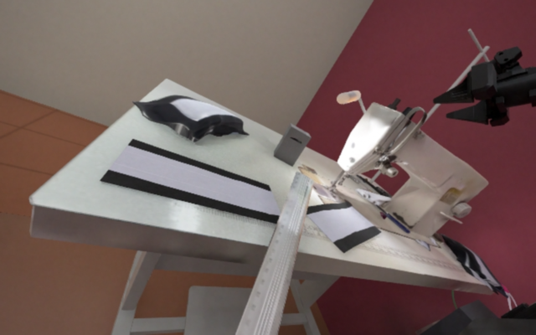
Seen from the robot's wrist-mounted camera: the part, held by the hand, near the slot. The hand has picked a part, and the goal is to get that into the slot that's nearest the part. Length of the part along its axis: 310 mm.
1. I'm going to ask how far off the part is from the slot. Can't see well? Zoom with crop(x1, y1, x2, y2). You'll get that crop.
crop(240, 90, 380, 230)
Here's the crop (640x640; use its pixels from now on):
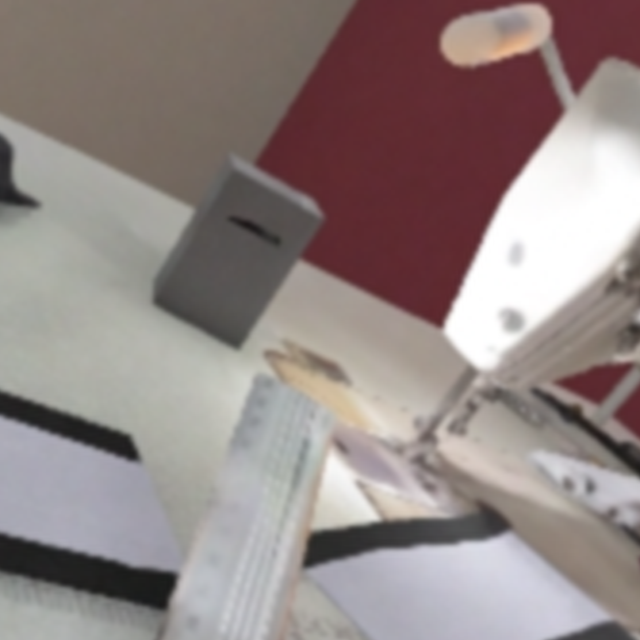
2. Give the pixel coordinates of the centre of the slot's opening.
(254, 228)
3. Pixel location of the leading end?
(297, 392)
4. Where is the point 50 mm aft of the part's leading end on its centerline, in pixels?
(265, 497)
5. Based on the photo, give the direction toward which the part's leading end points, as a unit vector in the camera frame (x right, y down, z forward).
[0.32, -0.55, 0.77]
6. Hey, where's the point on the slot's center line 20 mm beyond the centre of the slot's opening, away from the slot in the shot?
(257, 238)
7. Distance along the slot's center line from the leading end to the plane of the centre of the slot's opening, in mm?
Hard to tell when looking along the axis: probably 159 to 209 mm. A look from the side would help.
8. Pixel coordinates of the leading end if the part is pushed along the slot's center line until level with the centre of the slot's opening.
(251, 234)
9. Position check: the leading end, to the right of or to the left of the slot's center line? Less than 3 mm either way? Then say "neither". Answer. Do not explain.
neither
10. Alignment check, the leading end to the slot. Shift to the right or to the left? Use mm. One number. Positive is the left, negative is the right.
-1.1
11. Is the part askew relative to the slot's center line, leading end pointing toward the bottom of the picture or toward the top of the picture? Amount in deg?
Up, 13 degrees
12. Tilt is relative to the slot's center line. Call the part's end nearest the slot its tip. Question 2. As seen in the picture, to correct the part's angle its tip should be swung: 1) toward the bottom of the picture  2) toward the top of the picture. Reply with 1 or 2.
1
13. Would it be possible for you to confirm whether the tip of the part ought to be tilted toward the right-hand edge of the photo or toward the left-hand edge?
It ought to be tilted toward the left-hand edge.
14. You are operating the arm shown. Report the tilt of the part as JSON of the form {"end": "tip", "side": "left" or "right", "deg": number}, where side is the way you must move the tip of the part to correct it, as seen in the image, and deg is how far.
{"end": "tip", "side": "left", "deg": 16}
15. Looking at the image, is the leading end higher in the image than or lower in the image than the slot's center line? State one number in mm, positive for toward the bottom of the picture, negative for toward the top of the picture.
3.4
